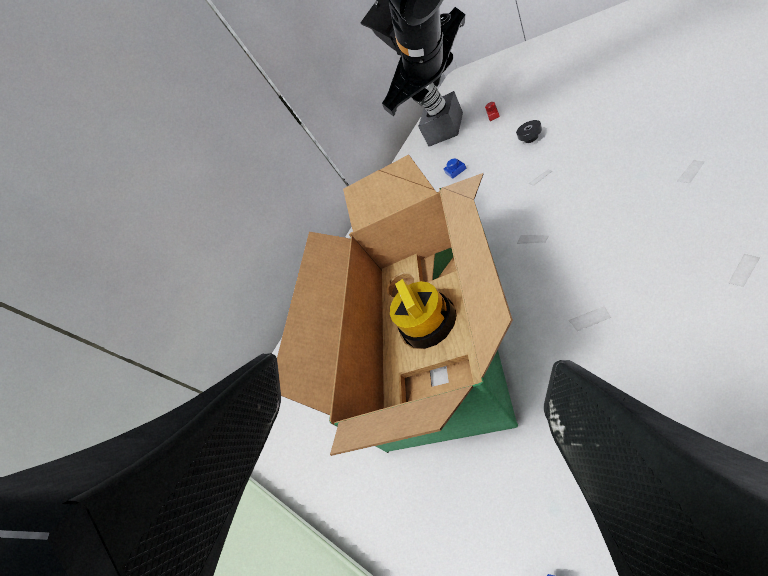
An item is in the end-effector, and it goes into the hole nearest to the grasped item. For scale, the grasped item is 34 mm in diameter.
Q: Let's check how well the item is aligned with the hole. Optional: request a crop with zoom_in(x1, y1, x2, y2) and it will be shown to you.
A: zoom_in(380, 40, 480, 140)
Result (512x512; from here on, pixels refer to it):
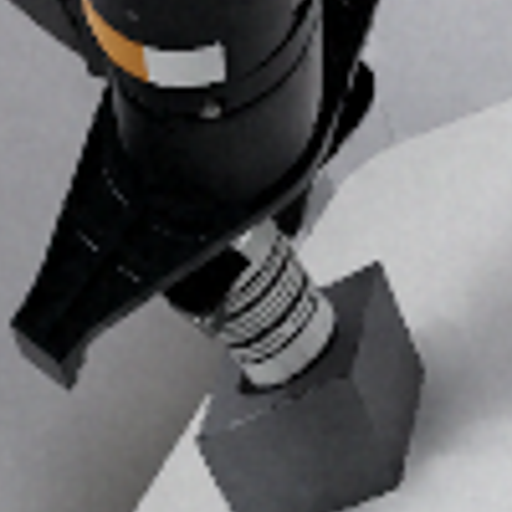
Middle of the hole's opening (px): x=287, y=359
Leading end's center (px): x=291, y=344
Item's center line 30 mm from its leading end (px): x=244, y=277
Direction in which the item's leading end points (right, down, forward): [0.64, 0.40, 0.66]
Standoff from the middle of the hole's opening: 5.0 mm
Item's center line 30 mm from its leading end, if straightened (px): x=255, y=263
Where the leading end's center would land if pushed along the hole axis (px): x=297, y=358
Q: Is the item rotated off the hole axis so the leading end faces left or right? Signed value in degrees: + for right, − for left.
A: 9
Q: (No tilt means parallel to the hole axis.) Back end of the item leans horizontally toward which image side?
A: Left
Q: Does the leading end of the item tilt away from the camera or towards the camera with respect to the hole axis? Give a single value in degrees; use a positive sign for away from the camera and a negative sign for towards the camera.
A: 8
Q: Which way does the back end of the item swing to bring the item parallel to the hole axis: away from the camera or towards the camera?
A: Away
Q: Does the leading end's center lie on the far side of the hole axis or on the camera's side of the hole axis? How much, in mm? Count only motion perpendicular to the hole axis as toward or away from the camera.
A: Hard to tell from this view: probably between 15.0 mm to the camera's side and 5.0 mm to the far side. A closer look or another angle would help.
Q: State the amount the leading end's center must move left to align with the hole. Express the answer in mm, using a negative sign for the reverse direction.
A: 3.3
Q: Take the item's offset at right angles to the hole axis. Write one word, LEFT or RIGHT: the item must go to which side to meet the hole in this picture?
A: LEFT
